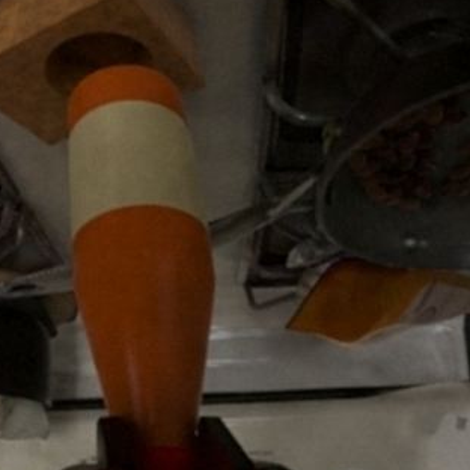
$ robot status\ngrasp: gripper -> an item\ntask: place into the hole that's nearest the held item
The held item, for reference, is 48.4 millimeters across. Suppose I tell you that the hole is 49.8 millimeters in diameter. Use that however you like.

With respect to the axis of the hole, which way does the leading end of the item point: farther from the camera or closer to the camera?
Farther
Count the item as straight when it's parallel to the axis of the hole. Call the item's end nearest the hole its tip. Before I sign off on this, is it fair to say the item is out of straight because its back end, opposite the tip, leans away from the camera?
No
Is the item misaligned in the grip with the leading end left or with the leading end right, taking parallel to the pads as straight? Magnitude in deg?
0°
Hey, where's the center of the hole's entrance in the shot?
(100, 71)
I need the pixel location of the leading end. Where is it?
(124, 104)
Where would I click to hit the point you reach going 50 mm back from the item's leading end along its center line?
(135, 192)
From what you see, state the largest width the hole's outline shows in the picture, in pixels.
113 px
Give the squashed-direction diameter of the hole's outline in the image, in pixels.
72 px
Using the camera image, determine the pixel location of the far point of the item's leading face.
(126, 140)
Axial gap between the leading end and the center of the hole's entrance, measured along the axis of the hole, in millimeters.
21.2 mm
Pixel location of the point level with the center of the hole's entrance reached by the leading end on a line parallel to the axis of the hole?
(121, 68)
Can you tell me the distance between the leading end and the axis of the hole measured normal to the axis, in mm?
9.2 mm
